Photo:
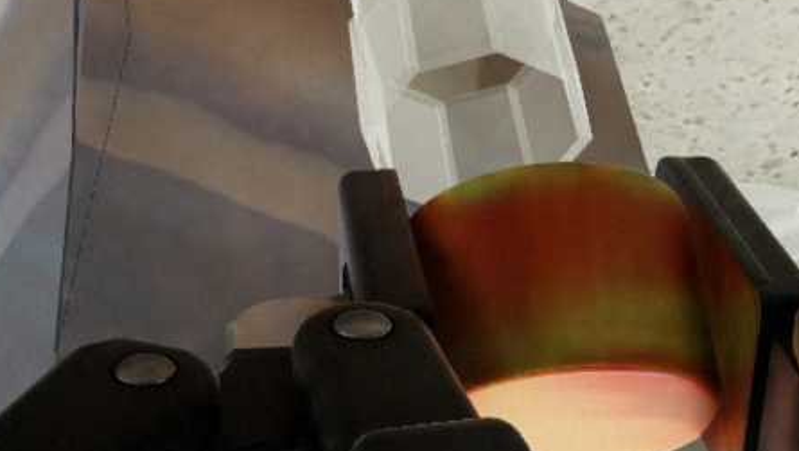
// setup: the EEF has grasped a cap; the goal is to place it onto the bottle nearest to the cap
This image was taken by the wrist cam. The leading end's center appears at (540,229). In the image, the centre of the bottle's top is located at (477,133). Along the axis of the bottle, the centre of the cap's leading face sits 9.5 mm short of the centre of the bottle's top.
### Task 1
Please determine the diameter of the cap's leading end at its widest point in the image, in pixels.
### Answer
289 px
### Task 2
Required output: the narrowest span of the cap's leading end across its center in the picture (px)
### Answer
130 px
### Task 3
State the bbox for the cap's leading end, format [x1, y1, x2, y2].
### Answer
[398, 157, 686, 290]
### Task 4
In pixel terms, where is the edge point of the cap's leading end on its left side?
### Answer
(399,248)
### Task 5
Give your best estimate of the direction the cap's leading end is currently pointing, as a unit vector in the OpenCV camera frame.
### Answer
[-0.03, -0.89, 0.46]
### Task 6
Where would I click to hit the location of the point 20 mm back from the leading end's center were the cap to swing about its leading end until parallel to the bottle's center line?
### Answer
(572,374)
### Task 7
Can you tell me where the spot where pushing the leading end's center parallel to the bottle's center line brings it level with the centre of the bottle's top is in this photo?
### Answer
(526,168)
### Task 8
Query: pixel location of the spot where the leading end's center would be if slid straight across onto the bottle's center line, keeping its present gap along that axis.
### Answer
(488,194)
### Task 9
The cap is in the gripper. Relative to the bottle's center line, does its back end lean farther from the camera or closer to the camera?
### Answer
farther
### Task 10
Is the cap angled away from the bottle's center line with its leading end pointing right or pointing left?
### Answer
right
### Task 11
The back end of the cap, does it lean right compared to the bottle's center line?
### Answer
no
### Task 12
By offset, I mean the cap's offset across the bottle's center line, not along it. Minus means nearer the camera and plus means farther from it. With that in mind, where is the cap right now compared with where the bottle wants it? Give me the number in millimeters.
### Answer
+6.9 mm
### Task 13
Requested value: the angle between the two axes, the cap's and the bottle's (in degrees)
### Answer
16 degrees
